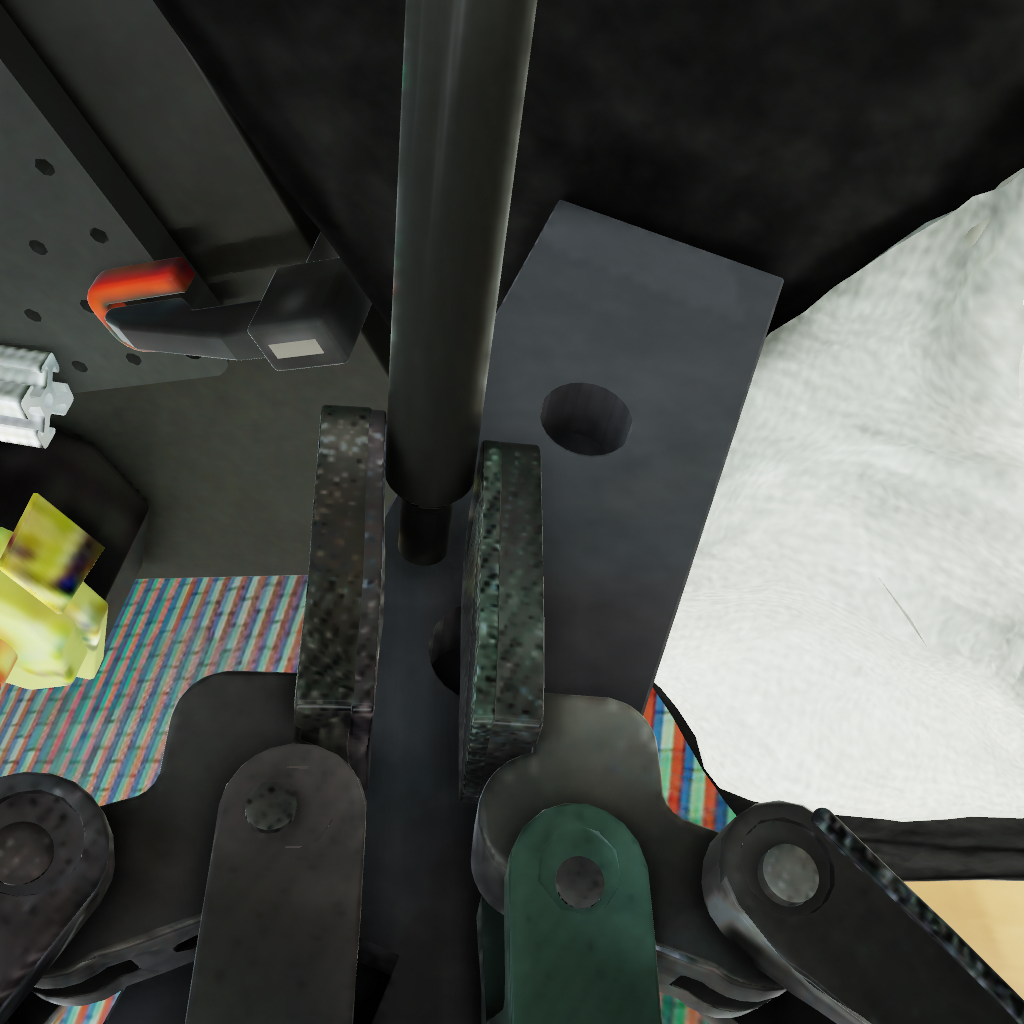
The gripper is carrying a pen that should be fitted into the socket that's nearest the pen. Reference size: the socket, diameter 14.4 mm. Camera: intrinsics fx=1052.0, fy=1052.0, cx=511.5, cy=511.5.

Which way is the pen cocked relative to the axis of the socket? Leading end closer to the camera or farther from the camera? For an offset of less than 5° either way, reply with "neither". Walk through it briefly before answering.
If it were straight, the pen would be seen about 32° from end-on
It's seen about 41° from end-on
Its tail end leans 41 - 32 = 9° farther from the camera, so its leading end points closer to the camera
Answer: Closer
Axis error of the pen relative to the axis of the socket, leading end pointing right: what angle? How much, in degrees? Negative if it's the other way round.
1
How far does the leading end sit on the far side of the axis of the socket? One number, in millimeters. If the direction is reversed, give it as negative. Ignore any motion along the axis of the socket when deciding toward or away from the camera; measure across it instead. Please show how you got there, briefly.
Leading end at (423, 546), socket at (484, 650)
Gap along the axis ≈ 14.1 mm
Pushed straight in, it lands at (416, 603)
Its miss has a component of 35.8 px farther from the camera
Scale that way ≈ 6.76 px/mm
Offset = 35.8 / 6.76 = 5.3 mm
Answer: 5.3
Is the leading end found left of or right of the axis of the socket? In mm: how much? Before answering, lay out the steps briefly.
Leading end at (423, 546), socket at (484, 650)
Gap along the axis ≈ 14.1 mm
Pushed straight in, it lands at (416, 603)
Its miss has a component of 74.2 px left
Scale that way ≈ 7.61 px/mm
Offset = 74.2 / 7.61 = 9.8 mm
Answer: Left, 9.8 mm
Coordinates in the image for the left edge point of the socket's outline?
(429, 641)
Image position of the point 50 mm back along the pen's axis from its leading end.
(457, 172)
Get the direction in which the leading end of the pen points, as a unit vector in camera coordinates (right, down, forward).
[-0.12, 0.68, 0.72]
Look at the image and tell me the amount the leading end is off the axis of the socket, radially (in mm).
11.1 mm
